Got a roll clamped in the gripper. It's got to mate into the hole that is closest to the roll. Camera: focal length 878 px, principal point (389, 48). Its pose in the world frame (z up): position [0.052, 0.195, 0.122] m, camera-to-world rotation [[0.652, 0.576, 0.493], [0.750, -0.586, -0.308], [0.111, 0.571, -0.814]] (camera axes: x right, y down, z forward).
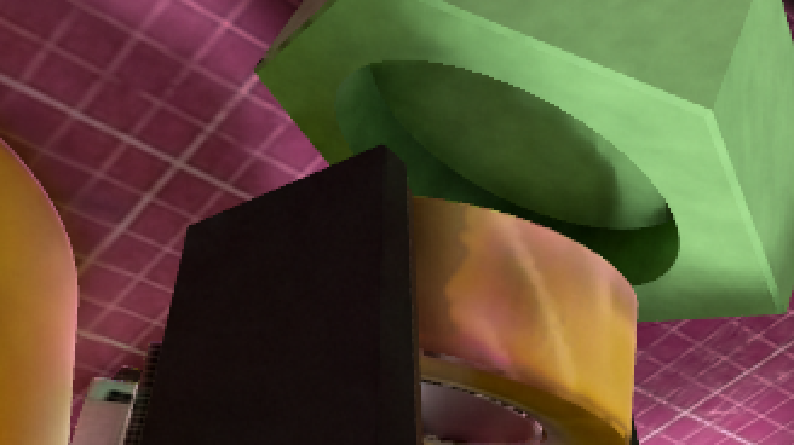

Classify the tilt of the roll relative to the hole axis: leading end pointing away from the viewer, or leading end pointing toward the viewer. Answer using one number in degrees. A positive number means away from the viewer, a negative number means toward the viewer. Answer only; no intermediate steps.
2

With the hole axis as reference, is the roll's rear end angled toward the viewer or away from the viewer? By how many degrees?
2 degrees toward

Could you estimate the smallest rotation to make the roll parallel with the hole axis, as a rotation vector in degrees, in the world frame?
[12, -9, -5]

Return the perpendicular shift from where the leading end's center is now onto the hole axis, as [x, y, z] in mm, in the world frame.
[-3.1, 2.8, 1.7]

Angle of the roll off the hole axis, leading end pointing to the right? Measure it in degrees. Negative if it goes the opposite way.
-15

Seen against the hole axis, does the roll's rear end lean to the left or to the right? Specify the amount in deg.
15 degrees right

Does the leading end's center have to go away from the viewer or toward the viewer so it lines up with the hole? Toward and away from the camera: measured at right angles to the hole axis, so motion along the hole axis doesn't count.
Toward

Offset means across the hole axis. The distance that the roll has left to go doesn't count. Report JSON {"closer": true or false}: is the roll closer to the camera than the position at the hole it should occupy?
{"closer": false}
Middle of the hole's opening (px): (494, 183)
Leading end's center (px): (449, 278)
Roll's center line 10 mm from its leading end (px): (434, 359)
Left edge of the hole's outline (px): (335, 101)
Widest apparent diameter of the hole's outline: 378 px
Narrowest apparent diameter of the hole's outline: 165 px
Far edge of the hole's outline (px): (464, 244)
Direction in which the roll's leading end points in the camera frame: [0.21, -0.80, 0.56]
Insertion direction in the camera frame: [0.47, -0.73, 0.50]
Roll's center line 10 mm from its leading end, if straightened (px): (412, 352)
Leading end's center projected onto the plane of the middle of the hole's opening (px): (489, 198)
